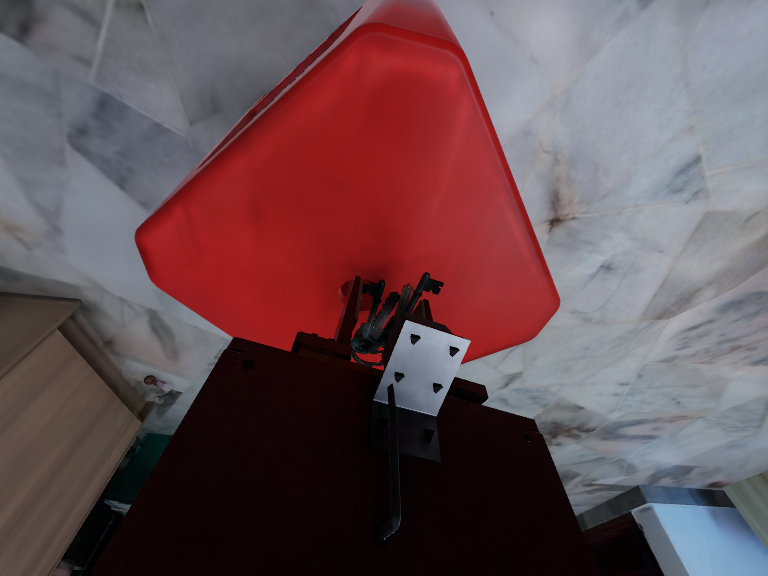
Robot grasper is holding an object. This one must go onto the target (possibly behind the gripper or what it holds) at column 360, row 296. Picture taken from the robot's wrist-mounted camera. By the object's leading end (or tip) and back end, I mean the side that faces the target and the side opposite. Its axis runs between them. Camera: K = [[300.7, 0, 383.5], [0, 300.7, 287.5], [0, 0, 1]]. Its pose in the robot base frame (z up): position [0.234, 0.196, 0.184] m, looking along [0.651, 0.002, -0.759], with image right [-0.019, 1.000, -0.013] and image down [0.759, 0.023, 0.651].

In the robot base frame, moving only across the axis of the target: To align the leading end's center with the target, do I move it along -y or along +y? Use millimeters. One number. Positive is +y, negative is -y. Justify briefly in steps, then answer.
Move right ≈ -17.6 mm, along [0.06, 1.00, 0.00]
Move to the far side ≈ 15.0 mm, along [1.00, -0.06, 0.00]
y: -17.6 × 1.0 + 15.0 × -0.06 = -18.5 mm
Final answer: -18.5
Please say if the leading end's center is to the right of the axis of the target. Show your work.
Leading end at (381,317), target at (360,296)
Gap along the axis ≈ 37.6 mm
Pushed straight on, it lands at (382,283)
Its miss has a component of 21.5 px right
Scale that way ≈ 1.22 px/mm
Offset = 21.5 / 1.22 = 17.6 mm
Final answer: Yes
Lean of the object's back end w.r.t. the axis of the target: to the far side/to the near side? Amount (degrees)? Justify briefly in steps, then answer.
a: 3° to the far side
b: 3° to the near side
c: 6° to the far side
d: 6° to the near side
If it were straight, the object would be seen about 46° from end-on
It's seen about 43° from end-on
Its back end leans 46 - 43 = 3° to the near side, so its leading end points to the far side
Final answer: b
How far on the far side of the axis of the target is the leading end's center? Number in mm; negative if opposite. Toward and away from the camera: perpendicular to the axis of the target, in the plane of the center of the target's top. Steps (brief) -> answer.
Leading end at (381,317), target at (360,296)
Gap along the axis ≈ 37.6 mm
Pushed straight on, it lands at (382,283)
Its miss has a component of 13.7 px to the near side
Scale that way ≈ 0.92 px/mm
Offset = 13.7 / 0.92 = 14.9 mm
Final answer: -14.9
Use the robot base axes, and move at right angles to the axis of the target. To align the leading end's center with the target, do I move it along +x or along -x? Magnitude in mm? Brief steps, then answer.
Move right ≈ -17.6 mm, along [0.06, 1.00, 0.00]
Move to the far side ≈ 15.0 mm, along [1.00, -0.06, 0.00]
x: -17.6 × 0.06 + 15.0 × 1.0 = 13.9 mm
Final answer: +x, 13.9 mm
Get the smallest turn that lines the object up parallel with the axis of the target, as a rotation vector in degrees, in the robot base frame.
[-1, 3, 0]
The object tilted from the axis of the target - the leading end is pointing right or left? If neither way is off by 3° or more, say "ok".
ok
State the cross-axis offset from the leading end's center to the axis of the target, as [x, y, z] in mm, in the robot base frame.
[13.9, -18.5, 0.0]
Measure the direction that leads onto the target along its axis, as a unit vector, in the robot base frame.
[0.00, 0.00, -1.00]
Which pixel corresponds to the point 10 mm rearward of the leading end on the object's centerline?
(381,327)
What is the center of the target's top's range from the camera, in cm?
25.3 cm
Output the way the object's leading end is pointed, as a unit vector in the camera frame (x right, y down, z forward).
[0.04, -0.61, 0.79]
